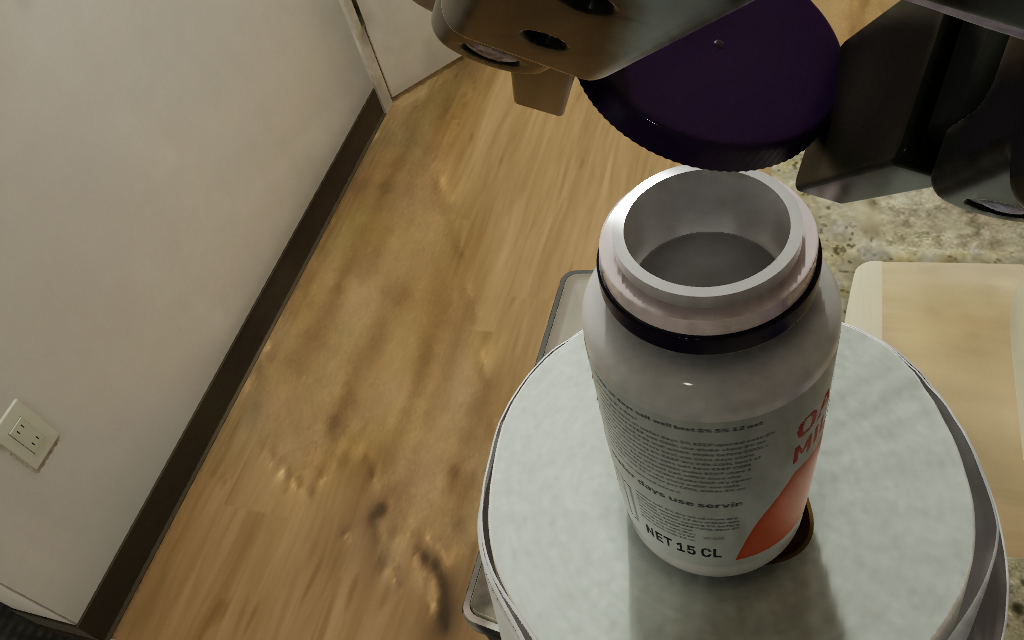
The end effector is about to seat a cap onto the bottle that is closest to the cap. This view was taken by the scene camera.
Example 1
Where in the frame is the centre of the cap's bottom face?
[702, 64]

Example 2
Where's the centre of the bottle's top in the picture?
[705, 223]

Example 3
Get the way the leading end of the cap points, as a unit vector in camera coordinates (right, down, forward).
[-0.14, 0.46, 0.88]

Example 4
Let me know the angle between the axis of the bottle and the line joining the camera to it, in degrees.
43

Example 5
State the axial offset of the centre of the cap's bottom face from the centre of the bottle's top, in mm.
32.7

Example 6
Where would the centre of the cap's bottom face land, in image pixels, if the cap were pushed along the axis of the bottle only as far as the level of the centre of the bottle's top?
[705, 224]

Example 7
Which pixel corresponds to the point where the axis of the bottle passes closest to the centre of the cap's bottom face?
[701, 63]

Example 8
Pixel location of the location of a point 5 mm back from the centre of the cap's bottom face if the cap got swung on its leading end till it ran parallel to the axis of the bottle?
[701, 33]

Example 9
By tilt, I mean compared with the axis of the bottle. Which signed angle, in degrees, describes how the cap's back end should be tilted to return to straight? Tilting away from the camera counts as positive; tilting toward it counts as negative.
+8°

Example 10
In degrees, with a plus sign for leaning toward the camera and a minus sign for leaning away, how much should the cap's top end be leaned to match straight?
-8°

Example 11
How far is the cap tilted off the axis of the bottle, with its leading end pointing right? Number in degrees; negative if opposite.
-21

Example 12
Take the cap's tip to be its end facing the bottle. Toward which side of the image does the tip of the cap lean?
Left
